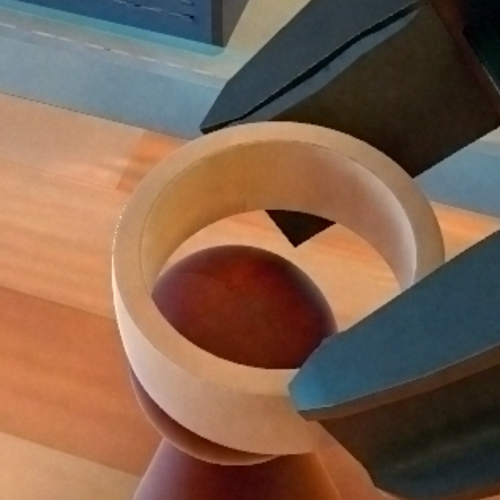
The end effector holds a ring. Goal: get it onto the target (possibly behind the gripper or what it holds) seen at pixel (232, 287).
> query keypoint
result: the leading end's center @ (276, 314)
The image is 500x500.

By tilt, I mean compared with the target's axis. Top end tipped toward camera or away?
toward

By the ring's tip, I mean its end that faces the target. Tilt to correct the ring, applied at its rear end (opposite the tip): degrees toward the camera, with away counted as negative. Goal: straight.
-3°

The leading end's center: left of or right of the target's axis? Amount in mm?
Right, 5.8 mm

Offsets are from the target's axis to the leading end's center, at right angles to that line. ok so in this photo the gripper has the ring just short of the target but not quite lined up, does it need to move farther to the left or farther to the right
farther to the left
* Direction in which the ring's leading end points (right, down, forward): [0.07, 0.61, 0.79]

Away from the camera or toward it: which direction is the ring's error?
Toward the camera.

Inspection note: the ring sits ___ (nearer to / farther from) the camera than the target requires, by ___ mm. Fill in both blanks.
Nearer to, 6.7 mm
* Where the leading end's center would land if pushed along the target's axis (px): (275, 329)
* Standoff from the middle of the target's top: 3.6 mm
